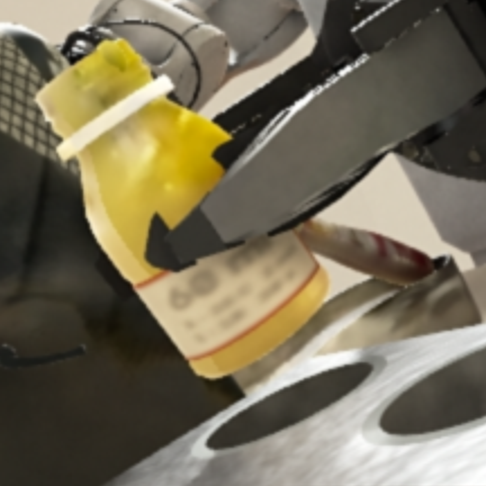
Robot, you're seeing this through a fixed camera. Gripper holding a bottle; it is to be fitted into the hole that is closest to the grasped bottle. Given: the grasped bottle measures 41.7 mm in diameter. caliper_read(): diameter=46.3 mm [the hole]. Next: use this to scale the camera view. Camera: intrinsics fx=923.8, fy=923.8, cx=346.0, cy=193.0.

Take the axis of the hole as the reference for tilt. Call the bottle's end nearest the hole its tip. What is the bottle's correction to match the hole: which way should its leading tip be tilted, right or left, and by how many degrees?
Left, 11.2 degrees
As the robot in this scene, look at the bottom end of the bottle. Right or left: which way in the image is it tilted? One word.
right
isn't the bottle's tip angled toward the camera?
no
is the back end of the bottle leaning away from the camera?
no
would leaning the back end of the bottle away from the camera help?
yes
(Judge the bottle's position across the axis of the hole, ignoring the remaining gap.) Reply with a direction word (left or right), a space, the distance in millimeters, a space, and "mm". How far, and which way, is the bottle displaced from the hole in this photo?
right 2.8 mm
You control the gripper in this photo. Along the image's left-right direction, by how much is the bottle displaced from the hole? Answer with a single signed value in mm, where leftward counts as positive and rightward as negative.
-2.8 mm
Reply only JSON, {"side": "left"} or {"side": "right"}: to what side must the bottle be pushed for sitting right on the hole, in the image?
{"side": "left"}
